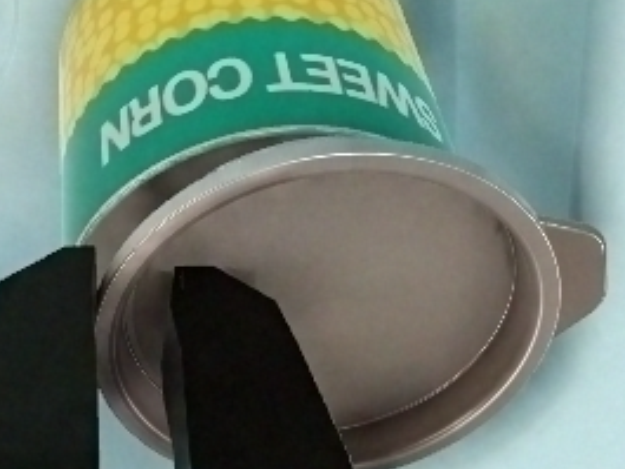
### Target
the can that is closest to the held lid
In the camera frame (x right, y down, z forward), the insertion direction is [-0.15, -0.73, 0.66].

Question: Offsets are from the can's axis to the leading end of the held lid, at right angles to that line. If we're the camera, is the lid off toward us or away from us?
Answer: toward us

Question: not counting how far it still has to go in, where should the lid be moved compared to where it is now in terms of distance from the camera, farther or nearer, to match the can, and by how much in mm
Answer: farther, 3.1 mm

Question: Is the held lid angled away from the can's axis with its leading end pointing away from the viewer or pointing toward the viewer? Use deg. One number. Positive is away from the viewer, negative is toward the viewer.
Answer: +4
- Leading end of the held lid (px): [319, 297]
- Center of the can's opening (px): [278, 294]
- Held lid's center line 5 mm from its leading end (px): [325, 322]
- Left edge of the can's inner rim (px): [79, 335]
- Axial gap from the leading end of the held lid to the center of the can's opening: 5.0 mm
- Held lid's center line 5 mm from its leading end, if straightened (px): [326, 324]
